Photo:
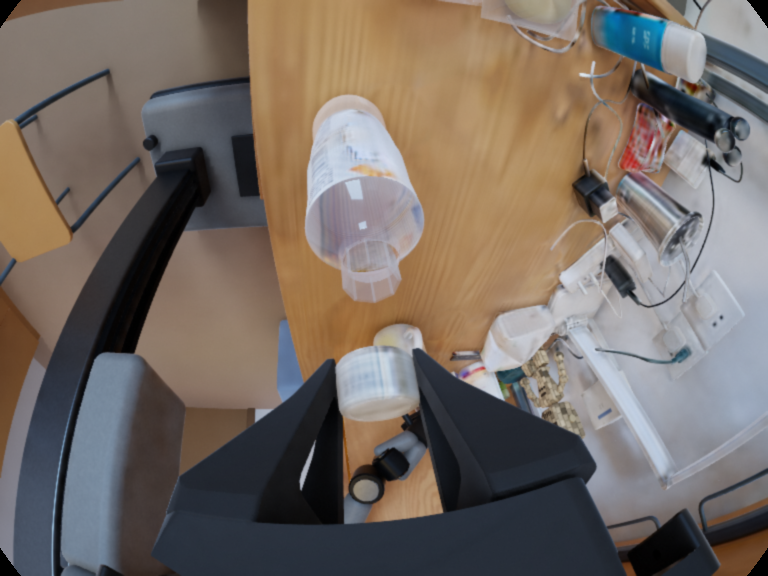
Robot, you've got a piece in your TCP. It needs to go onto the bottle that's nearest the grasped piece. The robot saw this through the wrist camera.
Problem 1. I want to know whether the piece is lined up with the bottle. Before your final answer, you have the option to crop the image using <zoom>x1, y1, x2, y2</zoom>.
<zoom>240, 210, 480, 450</zoom>
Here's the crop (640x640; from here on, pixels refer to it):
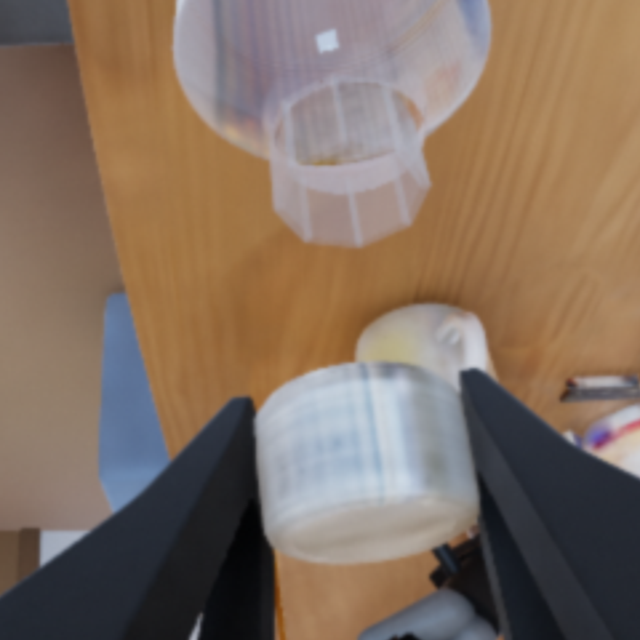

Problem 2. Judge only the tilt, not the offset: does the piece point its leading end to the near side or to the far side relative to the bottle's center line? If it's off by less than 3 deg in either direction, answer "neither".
neither

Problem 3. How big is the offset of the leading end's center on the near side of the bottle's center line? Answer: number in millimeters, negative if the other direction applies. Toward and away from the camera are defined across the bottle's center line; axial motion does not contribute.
-11

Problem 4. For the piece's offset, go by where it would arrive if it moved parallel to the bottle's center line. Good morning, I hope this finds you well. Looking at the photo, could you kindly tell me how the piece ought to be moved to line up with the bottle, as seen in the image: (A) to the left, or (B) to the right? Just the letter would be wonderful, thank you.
B

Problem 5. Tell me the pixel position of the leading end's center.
x=356, y=406

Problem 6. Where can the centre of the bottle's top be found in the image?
x=352, y=198

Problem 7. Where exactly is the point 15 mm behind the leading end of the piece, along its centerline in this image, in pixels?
x=370, y=504

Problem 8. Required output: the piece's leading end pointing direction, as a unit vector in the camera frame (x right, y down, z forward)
[-0.14, -0.75, 0.64]

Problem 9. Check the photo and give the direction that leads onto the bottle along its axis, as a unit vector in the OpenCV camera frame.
[-0.15, -0.73, 0.66]

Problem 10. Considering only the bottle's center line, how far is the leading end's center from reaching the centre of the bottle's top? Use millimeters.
29 mm

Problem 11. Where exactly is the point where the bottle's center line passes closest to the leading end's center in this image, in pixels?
x=379, y=362

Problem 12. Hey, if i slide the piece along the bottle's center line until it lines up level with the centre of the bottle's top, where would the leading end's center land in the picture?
x=333, y=248
